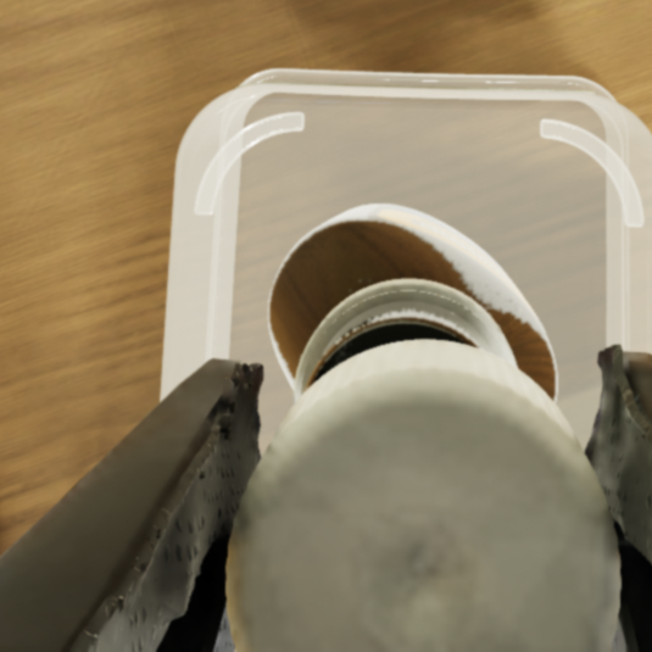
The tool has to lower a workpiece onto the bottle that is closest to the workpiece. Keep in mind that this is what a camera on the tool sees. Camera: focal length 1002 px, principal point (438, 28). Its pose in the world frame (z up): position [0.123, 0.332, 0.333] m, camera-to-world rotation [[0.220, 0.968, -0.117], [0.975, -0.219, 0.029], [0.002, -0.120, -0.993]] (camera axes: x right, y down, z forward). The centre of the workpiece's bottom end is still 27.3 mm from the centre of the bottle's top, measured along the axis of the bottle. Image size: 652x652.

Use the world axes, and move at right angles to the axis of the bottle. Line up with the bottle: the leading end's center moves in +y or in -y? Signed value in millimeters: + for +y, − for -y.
-2.6
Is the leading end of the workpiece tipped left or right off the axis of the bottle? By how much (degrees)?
0°
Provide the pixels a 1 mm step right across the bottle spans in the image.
8.6
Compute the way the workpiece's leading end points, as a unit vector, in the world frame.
[0.05, -0.02, -1.00]
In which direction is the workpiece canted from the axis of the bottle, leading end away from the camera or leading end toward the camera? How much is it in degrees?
Away, 3°
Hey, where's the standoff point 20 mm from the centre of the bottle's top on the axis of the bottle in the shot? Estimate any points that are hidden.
(397, 487)
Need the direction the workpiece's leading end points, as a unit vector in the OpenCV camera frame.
[-0.01, 0.17, 0.99]
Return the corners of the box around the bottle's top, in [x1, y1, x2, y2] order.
[297, 319, 511, 542]
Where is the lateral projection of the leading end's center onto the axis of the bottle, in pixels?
(394, 514)
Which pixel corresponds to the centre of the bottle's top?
(404, 429)
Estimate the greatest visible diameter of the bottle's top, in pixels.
225 px
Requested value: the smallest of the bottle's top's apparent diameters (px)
214 px
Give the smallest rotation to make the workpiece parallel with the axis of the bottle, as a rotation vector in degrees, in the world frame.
[1, 3, 0]
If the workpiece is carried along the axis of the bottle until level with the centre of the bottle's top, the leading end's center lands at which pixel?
(427, 430)
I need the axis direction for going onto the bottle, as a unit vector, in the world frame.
[0.00, 0.00, -1.00]
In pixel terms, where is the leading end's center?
(424, 515)
